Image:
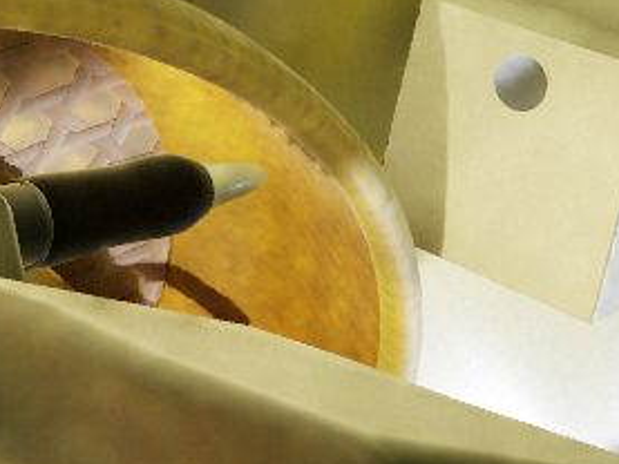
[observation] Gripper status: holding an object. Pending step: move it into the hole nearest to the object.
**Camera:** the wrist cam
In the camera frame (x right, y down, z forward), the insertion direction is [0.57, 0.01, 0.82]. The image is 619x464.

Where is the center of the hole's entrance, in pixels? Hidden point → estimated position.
(520, 82)
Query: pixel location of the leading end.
(258, 175)
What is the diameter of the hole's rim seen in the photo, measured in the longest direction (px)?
58 px
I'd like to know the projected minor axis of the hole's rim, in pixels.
52 px
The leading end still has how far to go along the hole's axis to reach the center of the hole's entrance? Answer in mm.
93.0 mm
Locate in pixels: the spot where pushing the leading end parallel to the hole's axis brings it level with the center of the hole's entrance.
(531, 113)
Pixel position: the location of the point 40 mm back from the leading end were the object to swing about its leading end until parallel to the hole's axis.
(69, 219)
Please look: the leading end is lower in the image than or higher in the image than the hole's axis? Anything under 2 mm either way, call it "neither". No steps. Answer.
Lower
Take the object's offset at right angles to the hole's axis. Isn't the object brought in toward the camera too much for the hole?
Yes
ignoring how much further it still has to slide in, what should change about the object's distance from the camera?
make it farther
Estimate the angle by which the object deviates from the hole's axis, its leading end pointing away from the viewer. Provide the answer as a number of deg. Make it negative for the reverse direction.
0
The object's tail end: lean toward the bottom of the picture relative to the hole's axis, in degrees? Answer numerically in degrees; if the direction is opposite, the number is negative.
-1
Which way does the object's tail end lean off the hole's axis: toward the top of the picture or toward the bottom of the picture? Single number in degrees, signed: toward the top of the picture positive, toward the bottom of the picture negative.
1
